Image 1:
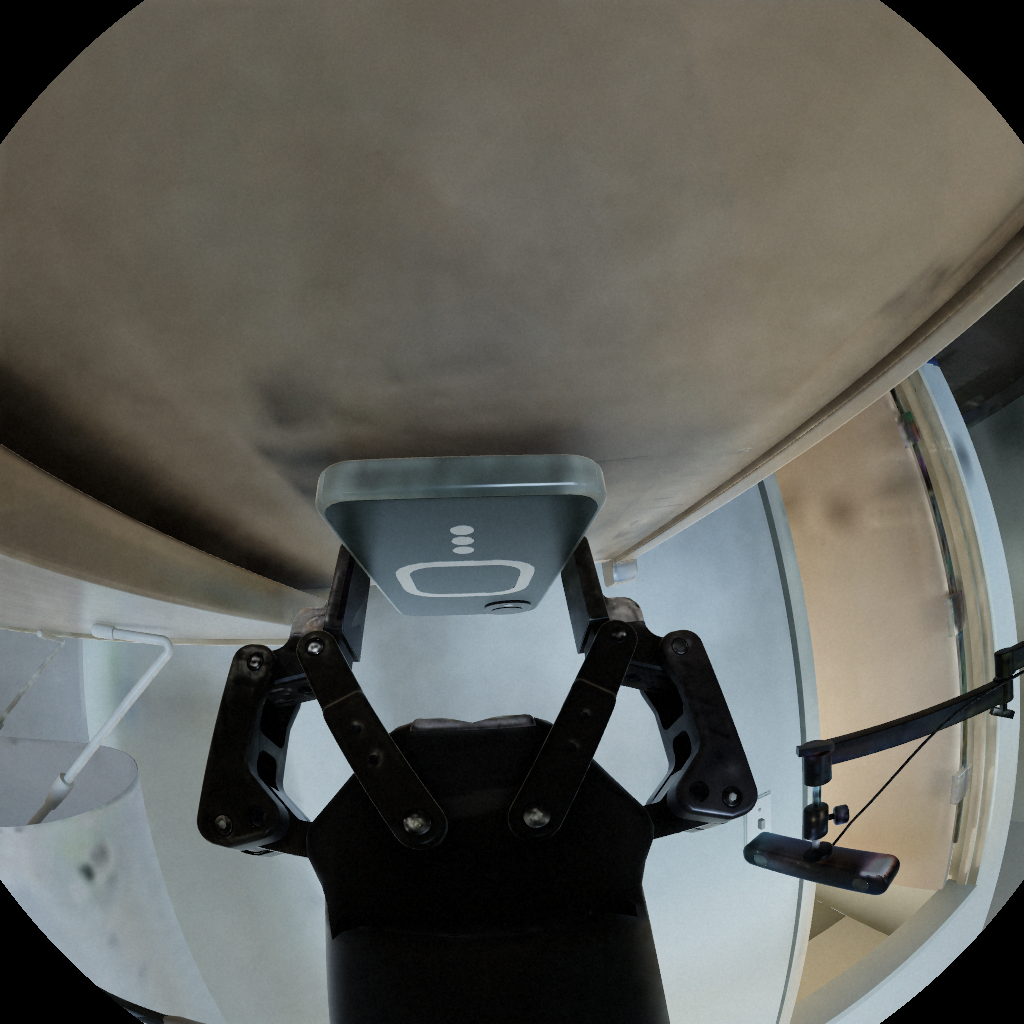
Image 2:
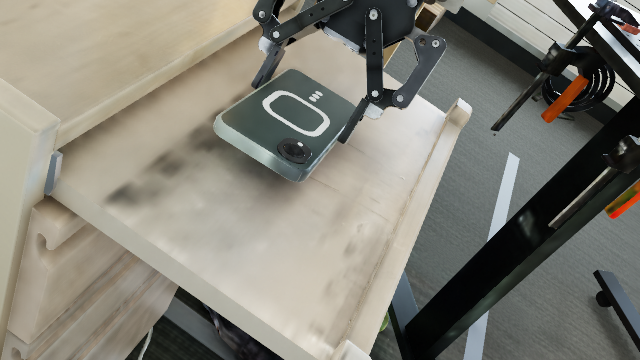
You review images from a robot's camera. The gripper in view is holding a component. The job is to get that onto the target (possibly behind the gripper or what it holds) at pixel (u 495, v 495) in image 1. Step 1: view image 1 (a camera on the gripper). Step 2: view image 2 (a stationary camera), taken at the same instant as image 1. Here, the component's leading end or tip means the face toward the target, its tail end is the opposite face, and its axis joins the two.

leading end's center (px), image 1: [464, 553]
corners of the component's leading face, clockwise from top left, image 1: [309, 459], [610, 451], [534, 593], [400, 598]
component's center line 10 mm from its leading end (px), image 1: [465, 578]
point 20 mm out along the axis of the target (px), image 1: [502, 551]
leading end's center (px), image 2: [292, 123]
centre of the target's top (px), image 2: [307, 135]
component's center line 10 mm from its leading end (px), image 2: [297, 113]
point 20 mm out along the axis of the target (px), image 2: [318, 117]
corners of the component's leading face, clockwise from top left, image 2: [206, 130], [286, 75], [357, 118], [299, 188]
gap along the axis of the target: 15 mm
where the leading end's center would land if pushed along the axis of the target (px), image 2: [284, 137]
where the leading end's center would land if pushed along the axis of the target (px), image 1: [461, 516]
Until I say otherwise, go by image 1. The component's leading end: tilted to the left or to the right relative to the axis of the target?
right
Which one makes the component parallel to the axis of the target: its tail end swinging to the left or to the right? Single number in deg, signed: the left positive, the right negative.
-3
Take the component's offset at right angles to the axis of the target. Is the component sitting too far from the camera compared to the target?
Yes
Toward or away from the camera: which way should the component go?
Toward the camera
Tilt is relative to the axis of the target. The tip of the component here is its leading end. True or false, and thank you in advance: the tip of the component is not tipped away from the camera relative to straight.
False
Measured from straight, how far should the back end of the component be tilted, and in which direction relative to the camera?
7°, away from the camera
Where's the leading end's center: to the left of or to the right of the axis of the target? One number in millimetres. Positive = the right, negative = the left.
-14
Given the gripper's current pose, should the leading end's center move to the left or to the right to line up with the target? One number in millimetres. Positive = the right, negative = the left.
14
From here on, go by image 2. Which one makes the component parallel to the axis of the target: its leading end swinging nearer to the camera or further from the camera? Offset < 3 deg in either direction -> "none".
further
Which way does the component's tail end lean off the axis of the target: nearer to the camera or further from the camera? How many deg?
further, 7 deg
